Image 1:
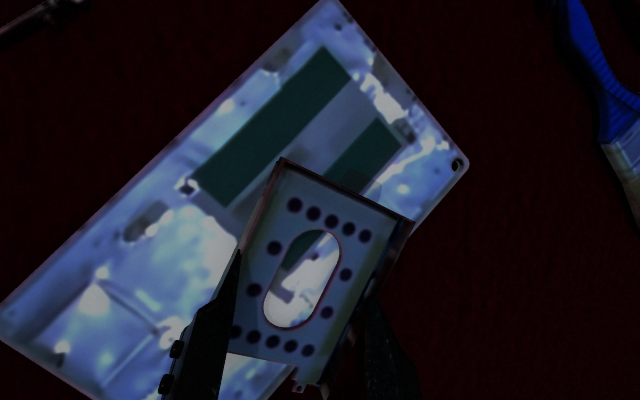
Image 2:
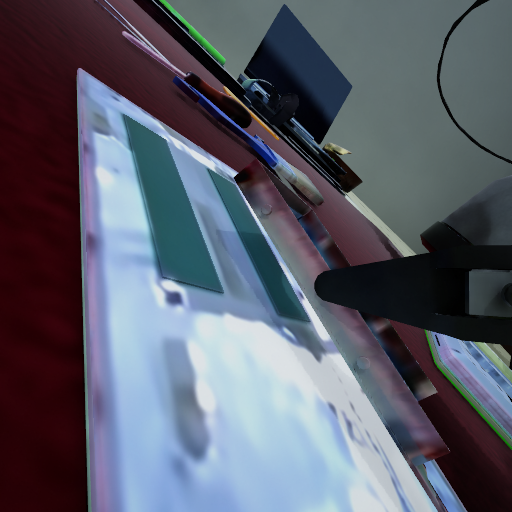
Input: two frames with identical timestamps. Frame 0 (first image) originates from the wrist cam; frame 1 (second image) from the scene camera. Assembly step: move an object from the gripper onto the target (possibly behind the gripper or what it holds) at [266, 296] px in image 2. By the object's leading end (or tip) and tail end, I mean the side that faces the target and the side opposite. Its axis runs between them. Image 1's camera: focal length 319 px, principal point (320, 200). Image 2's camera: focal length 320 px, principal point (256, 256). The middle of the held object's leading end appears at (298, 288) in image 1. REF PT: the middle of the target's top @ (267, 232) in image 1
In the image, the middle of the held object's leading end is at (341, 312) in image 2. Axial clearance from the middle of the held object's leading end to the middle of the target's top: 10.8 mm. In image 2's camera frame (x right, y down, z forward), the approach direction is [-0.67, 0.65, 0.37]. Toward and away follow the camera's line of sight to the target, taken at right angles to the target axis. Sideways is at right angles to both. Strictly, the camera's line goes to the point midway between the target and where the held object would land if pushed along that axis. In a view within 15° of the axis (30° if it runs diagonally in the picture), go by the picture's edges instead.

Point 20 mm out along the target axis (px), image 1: (271, 239)
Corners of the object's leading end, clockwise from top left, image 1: (278, 154), (404, 216), (314, 396), (176, 371)
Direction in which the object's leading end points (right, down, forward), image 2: [-0.78, 0.56, 0.29]
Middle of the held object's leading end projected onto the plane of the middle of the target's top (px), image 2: (320, 328)
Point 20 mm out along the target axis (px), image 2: (308, 259)
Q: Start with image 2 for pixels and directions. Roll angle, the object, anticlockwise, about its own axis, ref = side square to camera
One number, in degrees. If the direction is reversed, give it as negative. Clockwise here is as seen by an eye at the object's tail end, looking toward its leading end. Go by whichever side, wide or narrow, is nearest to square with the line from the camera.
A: -1
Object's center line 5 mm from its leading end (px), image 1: (300, 293)
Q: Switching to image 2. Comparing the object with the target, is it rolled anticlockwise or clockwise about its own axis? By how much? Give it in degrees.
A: Anticlockwise, 20°
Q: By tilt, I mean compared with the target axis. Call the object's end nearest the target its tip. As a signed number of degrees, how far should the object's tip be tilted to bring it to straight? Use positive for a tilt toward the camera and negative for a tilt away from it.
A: -6°
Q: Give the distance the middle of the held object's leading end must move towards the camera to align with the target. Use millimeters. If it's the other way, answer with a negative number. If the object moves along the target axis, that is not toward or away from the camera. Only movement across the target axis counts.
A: +20.7
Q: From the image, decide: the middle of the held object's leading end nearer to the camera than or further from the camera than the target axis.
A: Further
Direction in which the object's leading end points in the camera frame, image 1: [-0.31, -0.21, 0.93]
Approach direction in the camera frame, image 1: [-0.25, -0.07, 0.97]
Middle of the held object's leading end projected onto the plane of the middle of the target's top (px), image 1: (294, 281)
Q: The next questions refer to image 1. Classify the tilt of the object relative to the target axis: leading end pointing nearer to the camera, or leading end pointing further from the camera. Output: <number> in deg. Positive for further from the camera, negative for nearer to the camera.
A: -9
